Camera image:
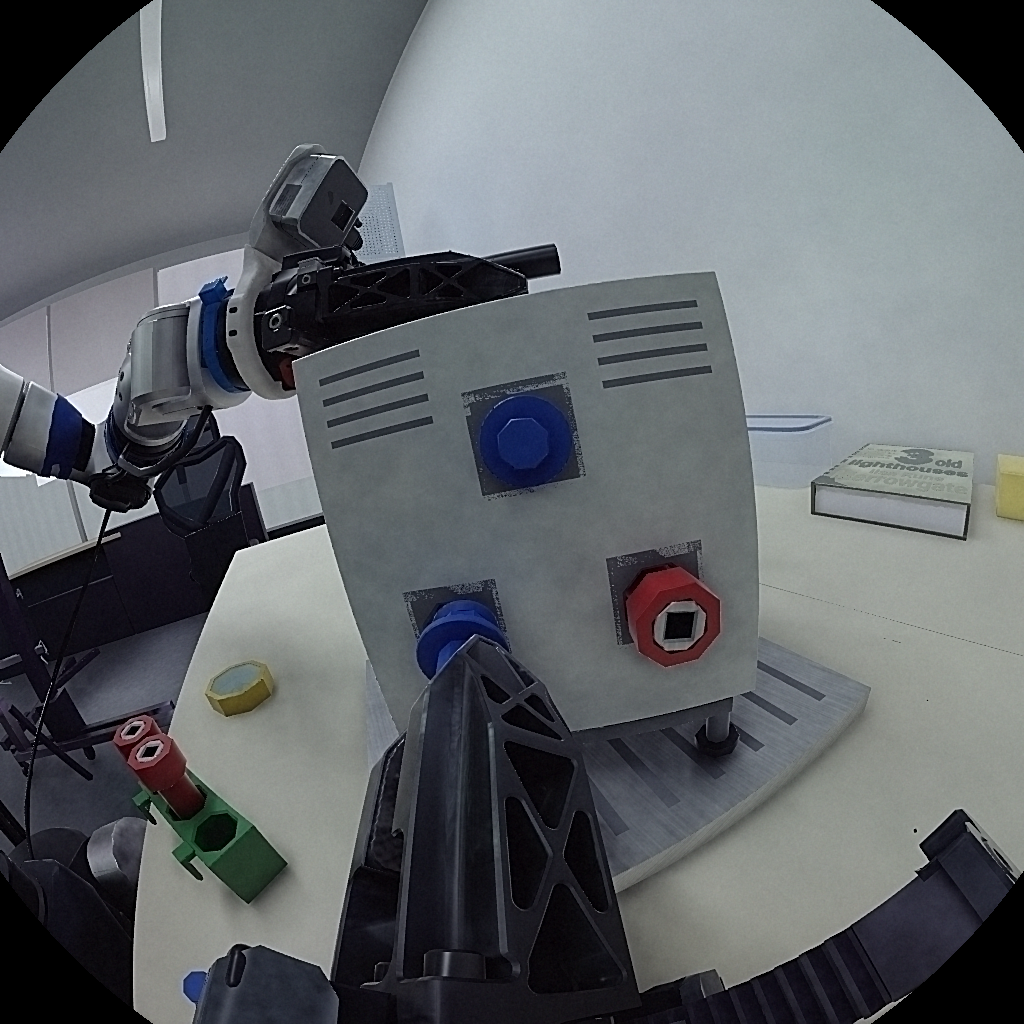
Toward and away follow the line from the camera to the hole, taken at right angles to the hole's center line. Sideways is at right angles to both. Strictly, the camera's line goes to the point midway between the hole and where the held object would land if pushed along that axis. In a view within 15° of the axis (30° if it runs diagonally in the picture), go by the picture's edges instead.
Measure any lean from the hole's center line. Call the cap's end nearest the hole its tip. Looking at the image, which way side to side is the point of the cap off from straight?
Left
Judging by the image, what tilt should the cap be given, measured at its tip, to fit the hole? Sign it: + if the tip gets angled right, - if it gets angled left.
8°
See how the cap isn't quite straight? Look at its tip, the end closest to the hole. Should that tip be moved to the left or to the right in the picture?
Right
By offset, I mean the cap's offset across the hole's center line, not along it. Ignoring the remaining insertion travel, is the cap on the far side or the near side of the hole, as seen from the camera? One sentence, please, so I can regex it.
It is on the near side.
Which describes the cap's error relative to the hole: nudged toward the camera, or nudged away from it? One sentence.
It's nudged toward the camera.
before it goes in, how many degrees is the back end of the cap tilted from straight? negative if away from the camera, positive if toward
-4°
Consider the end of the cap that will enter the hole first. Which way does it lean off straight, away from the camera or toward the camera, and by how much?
Toward the camera, 4°
